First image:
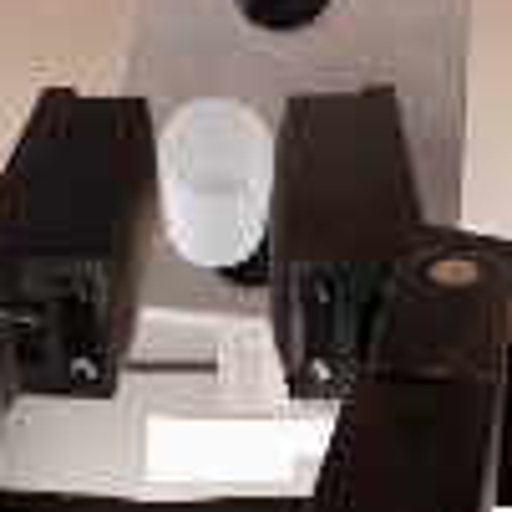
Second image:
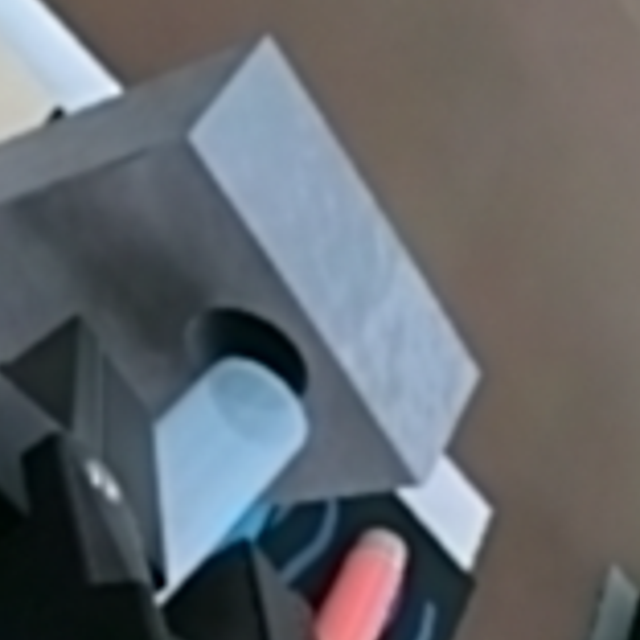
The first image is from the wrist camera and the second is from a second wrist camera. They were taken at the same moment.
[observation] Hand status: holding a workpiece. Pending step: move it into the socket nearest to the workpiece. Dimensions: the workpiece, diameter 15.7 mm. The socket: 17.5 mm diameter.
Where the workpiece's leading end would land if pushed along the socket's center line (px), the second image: (262, 396)
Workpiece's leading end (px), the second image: (256, 406)
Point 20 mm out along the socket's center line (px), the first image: (241, 209)
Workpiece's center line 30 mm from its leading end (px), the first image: (216, 153)
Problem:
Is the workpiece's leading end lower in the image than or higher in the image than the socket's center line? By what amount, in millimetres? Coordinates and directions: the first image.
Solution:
Higher, 2 mm
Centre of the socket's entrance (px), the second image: (246, 359)
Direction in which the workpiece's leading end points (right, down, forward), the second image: [0.61, -0.62, 0.50]
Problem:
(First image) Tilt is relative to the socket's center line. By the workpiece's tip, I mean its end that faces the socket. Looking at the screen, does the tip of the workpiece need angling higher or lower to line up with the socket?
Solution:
Higher
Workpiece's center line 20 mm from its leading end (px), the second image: (166, 502)
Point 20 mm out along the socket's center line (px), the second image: (178, 466)
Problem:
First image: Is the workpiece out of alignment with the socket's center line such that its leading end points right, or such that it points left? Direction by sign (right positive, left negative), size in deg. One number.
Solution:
-7
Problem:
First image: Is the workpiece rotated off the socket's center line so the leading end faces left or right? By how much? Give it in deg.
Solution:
Left, 7°
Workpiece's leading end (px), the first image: (216, 220)
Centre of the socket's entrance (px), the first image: (255, 235)
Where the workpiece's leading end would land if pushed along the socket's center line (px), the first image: (217, 222)
